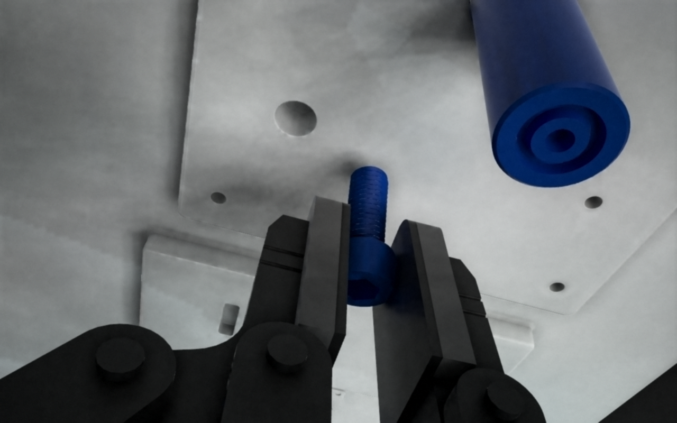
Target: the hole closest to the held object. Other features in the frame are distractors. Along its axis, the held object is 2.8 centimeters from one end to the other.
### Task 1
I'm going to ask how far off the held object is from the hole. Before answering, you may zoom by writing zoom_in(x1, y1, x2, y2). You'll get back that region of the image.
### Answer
zoom_in(220, 40, 510, 330)
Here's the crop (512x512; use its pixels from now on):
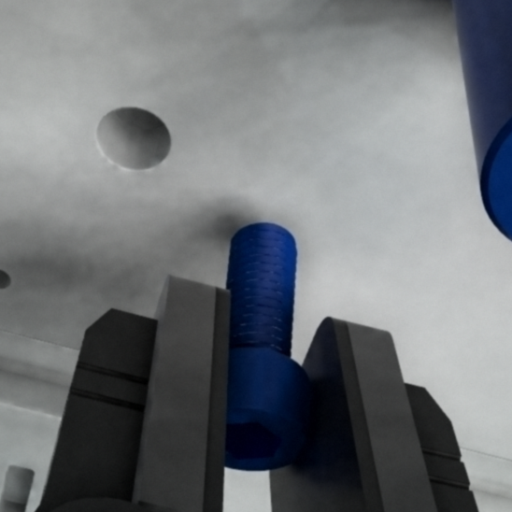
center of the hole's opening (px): (133, 139)
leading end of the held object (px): (264, 245)
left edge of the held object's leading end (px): (230, 240)
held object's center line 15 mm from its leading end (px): (255, 343)
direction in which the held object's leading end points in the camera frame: [0.10, -0.77, 0.63]
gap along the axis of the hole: 5.7 mm
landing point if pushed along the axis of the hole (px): (266, 216)
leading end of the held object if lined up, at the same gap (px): (125, 168)
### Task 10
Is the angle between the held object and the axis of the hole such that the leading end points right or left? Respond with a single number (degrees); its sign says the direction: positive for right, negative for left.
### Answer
-1
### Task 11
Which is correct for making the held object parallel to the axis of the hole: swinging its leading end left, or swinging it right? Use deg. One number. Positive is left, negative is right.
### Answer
-1
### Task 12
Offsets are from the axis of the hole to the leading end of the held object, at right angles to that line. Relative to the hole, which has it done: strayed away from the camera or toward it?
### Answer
away
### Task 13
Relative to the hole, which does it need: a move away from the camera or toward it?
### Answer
toward
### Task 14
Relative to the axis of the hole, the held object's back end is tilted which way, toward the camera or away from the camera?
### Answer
away
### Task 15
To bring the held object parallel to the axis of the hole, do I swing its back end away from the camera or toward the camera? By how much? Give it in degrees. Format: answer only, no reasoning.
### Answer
7° toward
